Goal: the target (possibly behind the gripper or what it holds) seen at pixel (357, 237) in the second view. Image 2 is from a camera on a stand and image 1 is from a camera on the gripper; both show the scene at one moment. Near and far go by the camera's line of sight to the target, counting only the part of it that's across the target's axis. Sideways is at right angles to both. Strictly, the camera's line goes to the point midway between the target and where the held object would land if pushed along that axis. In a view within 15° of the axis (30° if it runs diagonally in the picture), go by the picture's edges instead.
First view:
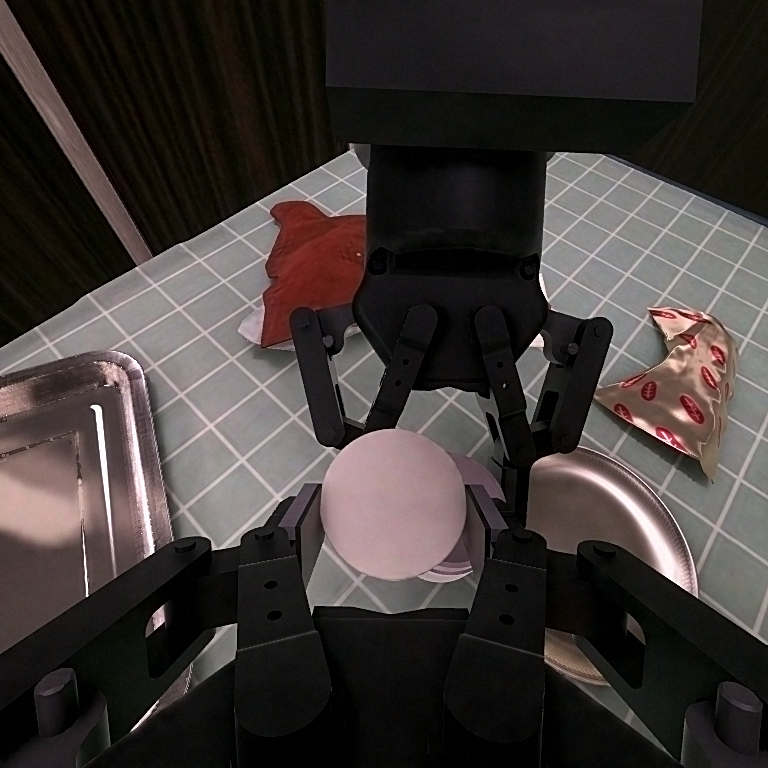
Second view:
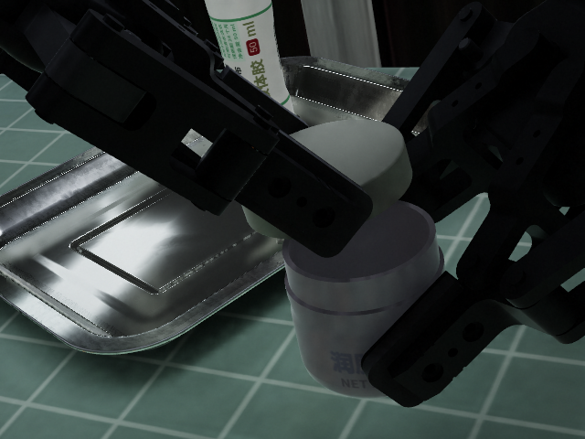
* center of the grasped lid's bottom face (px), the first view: [393, 503]
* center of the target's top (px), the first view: [450, 505]
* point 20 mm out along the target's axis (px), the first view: [460, 490]
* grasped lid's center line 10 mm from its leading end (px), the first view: [392, 498]
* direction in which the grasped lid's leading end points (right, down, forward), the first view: [0.03, 0.45, 0.89]
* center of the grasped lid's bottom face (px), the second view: [328, 192]
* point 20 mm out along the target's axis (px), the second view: [346, 178]
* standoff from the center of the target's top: 4.3 mm
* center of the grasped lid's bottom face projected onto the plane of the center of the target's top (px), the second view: [330, 204]
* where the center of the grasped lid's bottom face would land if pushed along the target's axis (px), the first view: [392, 506]

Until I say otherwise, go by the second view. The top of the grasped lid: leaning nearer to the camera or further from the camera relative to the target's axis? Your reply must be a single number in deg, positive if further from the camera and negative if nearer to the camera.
3

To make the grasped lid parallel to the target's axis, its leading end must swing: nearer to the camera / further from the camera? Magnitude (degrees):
further, 3°

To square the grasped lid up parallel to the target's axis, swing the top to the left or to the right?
right

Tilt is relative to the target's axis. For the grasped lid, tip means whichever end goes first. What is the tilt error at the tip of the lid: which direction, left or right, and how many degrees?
Right, 5°

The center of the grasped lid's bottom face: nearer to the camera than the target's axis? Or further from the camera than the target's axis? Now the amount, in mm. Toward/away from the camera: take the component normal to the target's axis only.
further, 21.9 mm

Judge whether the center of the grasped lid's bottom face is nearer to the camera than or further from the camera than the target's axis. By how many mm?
further, 21.9 mm
